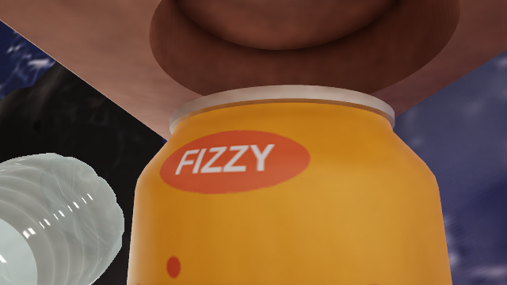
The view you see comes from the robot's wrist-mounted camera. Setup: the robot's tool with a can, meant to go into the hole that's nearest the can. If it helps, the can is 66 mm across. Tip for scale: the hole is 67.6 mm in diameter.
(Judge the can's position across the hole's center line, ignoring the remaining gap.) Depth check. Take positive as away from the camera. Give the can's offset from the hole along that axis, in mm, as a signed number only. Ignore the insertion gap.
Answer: +5.7
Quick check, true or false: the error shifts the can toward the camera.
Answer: False
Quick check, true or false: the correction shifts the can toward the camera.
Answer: True
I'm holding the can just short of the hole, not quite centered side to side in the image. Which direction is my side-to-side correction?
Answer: Rightward.
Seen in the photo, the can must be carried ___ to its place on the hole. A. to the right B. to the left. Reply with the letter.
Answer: A
